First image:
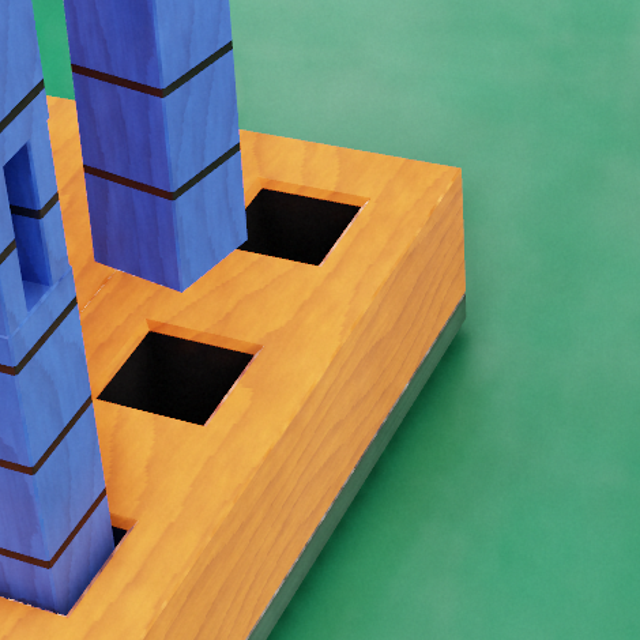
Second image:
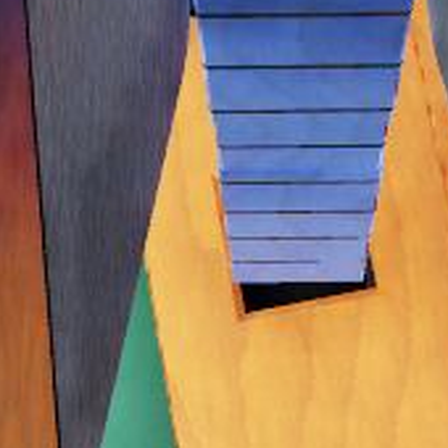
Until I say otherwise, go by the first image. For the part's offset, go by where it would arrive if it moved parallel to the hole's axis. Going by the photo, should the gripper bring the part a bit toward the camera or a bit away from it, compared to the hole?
A bit toward the camera, 1.6 mm.
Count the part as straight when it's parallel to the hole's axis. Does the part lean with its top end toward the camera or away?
away
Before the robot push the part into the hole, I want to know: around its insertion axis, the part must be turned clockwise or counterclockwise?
Counterclockwise
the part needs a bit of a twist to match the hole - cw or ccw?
ccw
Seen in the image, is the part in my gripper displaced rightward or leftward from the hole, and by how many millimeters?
Rightward, 1.4 mm
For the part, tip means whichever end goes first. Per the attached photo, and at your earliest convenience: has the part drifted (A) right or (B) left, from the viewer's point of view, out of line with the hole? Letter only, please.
A
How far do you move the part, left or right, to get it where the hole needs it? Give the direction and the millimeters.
1.4 mm left
